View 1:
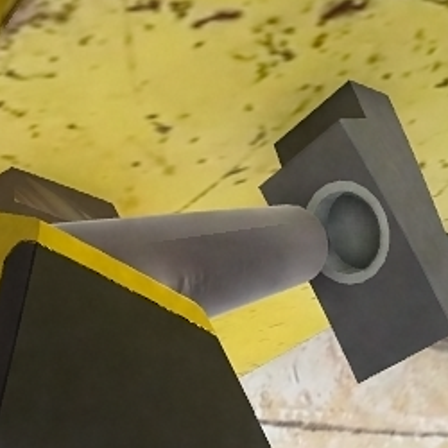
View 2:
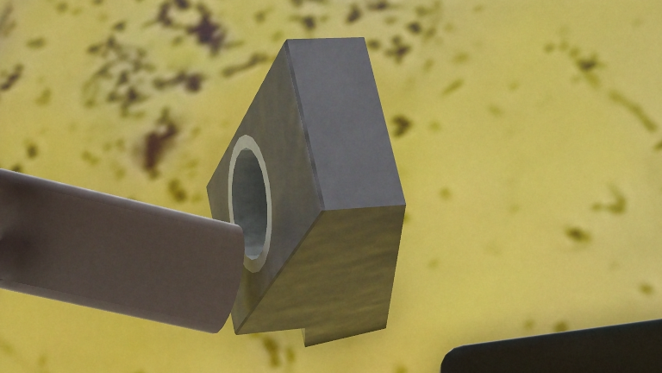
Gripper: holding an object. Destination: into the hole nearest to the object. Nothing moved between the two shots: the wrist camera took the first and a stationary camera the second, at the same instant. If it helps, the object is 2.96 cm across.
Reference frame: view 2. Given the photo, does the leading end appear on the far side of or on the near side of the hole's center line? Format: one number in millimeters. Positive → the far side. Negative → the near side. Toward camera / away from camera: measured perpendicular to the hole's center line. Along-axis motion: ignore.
-1.3

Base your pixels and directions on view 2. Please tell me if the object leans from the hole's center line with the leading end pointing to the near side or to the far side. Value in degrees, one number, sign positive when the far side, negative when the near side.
-1

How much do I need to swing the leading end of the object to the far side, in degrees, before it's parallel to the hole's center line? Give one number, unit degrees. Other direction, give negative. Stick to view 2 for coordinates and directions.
+1

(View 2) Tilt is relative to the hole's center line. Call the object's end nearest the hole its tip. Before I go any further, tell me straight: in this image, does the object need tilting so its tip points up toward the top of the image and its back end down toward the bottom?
Yes

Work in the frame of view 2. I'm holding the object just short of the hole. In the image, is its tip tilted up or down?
Down
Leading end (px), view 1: (290, 245)
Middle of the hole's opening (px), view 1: (345, 232)
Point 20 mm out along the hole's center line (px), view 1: (317, 239)
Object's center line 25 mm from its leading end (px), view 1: (269, 249)
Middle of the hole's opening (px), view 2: (249, 203)
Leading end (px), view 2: (225, 279)
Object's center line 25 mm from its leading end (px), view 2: (136, 258)
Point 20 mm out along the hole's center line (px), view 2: (178, 208)
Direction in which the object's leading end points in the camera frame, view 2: [0.92, 0.23, 0.31]
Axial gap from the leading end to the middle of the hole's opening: 8.7 mm
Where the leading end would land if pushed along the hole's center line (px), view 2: (256, 276)
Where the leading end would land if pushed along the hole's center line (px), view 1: (302, 242)

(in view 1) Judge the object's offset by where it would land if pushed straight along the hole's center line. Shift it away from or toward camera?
Toward

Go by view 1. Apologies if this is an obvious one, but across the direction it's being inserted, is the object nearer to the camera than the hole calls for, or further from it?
further
